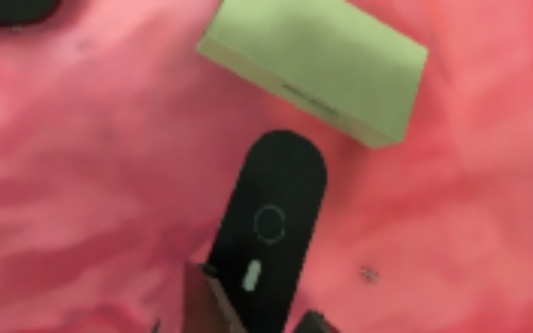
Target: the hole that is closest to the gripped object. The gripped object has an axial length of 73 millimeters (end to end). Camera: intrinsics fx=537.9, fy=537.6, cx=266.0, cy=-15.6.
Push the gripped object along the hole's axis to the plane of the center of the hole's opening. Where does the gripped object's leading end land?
(316, 87)
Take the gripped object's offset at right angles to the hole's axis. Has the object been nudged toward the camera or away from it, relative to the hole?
Toward it
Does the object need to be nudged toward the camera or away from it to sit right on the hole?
Away from it
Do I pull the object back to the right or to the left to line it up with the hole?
right
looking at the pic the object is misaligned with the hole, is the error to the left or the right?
to the left
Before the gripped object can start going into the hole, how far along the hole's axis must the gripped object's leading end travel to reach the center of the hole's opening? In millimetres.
10.9 mm
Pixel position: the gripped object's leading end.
(298, 134)
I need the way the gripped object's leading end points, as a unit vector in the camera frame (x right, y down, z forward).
[0.34, -0.81, 0.48]
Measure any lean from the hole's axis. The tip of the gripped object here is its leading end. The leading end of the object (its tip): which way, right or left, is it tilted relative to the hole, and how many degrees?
Left, 2°
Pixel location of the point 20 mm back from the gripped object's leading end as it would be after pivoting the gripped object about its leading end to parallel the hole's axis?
(260, 234)
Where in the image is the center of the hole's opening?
(318, 104)
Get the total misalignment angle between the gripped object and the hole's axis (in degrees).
3
